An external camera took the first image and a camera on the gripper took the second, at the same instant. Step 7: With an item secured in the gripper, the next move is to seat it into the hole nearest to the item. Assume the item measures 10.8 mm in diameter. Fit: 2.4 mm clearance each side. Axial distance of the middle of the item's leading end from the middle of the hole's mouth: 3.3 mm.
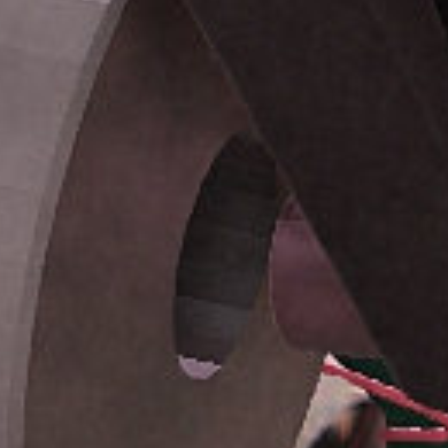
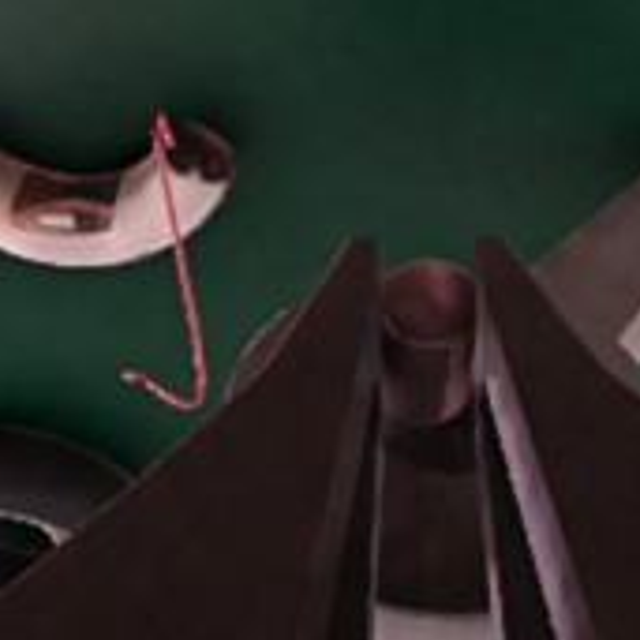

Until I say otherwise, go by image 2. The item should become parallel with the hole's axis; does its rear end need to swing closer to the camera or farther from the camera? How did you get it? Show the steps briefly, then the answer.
If it were straight, the item would be seen about 38° from end-on
It's seen about 30° from end-on
Its rear end leans 38 - 30 = 8° closer to the camera, so its leading end points farther from the camera
Answer: farther

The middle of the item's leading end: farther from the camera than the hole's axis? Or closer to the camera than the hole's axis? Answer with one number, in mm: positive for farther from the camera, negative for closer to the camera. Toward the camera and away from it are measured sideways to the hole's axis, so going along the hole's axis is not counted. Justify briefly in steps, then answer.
Image 2: leading end at [422, 387], hole at [447, 420]
Image 1: leading end at [300, 263], hole at [227, 252]
Let g be the gap along the axis, d the offset away from image 2's camera, and s the offset to the right in image 2
s ≈ -3.5 mm
In image 2 it looks 3.5 mm out along the axis: 0.6 g + 0.8 d + 0.02 s = 3.5
In image 1 it looks 4.4 mm out along the axis: 0.94 g + 0.19 d - 0.27 s = 4.4
Solving: g = 3.3 mm, d = 2.0 mm
Answer: +2.0
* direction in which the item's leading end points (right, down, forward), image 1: [-0.98, -0.09, 0.17]
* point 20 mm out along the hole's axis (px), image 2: [466, 309]
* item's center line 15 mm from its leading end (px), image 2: [430, 317]
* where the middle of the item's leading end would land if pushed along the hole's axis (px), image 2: [420, 403]
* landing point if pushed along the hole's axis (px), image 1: [250, 251]

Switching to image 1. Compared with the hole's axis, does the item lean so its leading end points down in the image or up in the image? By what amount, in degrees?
down, 7°

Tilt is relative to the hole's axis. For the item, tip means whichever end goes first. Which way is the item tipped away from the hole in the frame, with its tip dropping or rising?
dropping
